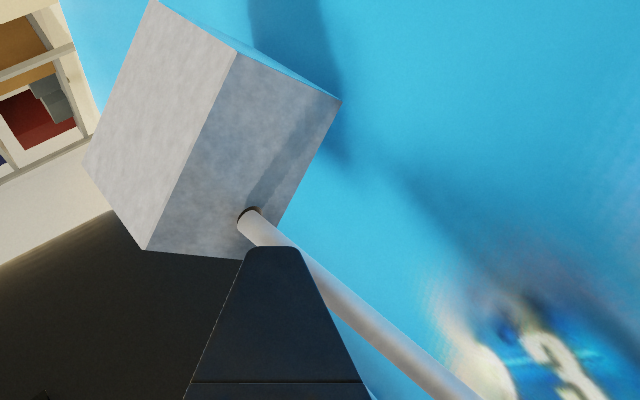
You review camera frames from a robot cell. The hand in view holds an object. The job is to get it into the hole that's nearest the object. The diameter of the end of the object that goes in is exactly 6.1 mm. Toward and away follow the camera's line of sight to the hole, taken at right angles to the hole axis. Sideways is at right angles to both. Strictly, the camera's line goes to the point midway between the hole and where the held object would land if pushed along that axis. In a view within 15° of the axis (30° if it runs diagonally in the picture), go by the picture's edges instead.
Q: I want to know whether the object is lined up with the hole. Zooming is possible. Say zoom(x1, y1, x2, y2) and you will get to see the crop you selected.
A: zoom(200, 160, 370, 330)
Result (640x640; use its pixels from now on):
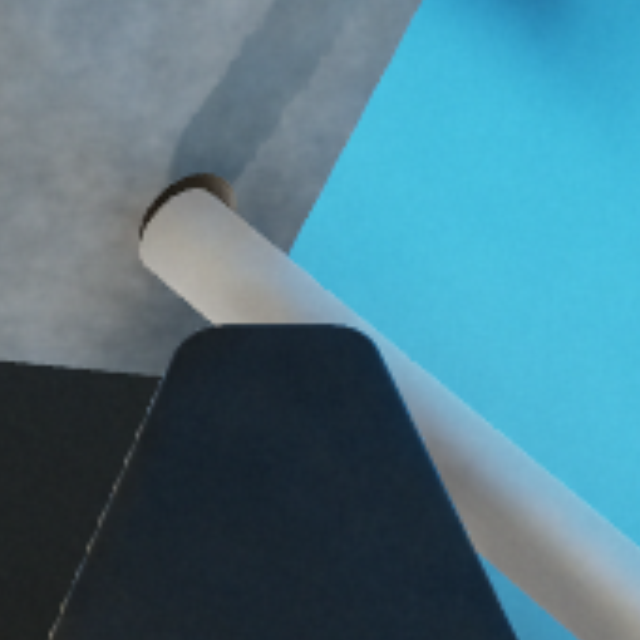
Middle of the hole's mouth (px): [188, 221]
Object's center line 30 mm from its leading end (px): [524, 522]
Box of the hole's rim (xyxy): [139, 173, 236, 267]
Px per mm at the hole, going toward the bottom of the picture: 15.8
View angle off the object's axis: 60°
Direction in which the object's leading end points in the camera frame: [-0.72, -0.55, 0.43]
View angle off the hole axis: 47°
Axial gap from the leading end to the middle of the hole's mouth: 0.8 mm
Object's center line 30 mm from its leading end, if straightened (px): [460, 513]
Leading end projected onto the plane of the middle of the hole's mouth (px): [166, 218]
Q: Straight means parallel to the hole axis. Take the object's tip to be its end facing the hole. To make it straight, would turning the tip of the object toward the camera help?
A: No
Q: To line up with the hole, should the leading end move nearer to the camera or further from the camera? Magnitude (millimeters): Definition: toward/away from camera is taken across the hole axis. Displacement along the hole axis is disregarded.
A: Further, 1.6 mm
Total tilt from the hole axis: 14°
